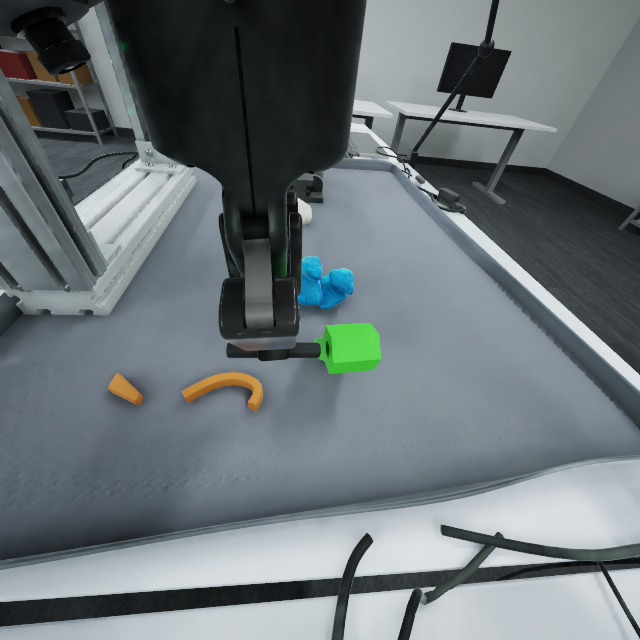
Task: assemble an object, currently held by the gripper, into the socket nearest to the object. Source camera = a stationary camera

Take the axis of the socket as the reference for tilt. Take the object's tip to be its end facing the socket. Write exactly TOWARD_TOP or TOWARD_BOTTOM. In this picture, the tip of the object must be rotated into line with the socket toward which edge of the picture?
TOWARD_TOP
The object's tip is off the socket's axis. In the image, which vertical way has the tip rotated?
Down
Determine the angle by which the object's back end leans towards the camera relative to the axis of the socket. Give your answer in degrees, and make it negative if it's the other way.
1
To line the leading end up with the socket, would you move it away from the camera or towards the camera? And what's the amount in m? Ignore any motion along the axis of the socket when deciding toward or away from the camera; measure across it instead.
Can't tell exactly from this view: somewhere between 0.0050 m towards and 0.0110 m away. I'd look again from closer, or from another side.
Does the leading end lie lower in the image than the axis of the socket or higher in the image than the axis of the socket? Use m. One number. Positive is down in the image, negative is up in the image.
0.0001
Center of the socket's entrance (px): (327, 349)
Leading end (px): (319, 350)
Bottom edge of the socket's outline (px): (328, 358)
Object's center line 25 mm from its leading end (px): (287, 350)
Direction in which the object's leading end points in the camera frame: [0.98, 0.03, 0.20]
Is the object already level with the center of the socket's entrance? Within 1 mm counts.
No
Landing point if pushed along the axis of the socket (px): (328, 349)
